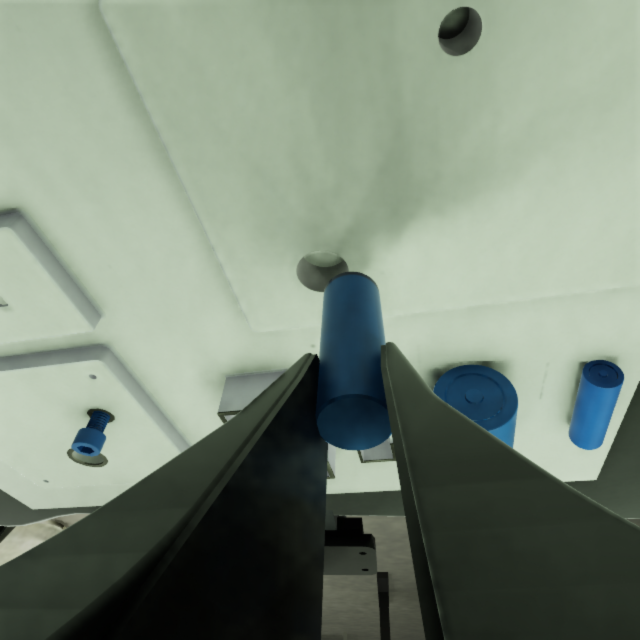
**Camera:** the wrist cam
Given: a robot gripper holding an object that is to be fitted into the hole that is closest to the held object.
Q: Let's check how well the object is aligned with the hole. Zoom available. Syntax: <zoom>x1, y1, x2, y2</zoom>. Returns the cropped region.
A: <zoom>160, 160, 530, 530</zoom>
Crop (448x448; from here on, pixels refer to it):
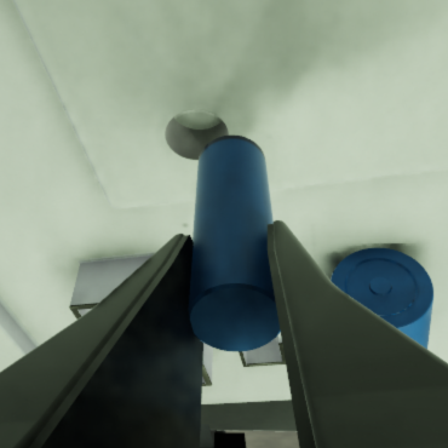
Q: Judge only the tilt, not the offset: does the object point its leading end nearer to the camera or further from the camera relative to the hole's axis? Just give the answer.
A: Further
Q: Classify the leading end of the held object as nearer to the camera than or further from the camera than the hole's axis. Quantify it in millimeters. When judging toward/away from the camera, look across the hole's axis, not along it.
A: Nearer, 5 mm
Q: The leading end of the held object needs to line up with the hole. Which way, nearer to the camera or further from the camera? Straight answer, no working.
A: Further
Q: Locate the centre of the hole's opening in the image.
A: (196, 136)
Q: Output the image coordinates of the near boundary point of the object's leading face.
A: (233, 133)
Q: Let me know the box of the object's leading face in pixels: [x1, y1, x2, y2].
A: [198, 133, 265, 191]
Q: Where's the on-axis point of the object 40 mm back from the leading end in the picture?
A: (233, 279)
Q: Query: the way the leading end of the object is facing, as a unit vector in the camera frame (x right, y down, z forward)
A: [0.05, -0.56, 0.82]
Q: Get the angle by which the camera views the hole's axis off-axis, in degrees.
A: 39°
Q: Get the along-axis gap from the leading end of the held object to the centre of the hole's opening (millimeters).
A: 16 mm
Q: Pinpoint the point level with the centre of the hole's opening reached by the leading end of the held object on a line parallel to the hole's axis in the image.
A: (231, 122)
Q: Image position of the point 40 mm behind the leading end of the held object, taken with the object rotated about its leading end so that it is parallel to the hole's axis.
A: (232, 306)
